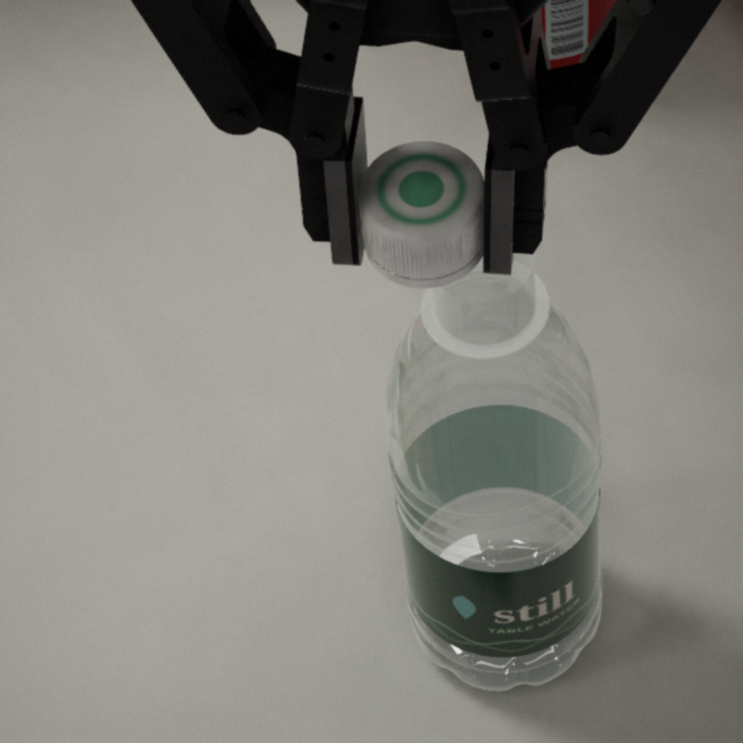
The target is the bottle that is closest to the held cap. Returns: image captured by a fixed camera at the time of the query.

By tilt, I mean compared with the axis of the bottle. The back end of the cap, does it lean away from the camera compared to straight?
No

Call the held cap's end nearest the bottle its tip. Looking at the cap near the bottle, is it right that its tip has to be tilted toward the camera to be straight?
Yes

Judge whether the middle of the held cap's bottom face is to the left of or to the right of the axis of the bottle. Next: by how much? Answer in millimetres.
13.2 mm left

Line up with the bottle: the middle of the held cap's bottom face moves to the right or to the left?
Right

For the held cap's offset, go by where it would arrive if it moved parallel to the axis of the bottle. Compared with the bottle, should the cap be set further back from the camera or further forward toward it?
Further forward

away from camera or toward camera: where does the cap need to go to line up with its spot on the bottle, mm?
toward camera, 3.2 mm
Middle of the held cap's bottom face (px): (426, 238)
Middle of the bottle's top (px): (482, 260)
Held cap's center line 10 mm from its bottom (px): (423, 213)
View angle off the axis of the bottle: 37.7 degrees
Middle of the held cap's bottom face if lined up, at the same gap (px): (481, 244)
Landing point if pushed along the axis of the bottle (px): (427, 254)
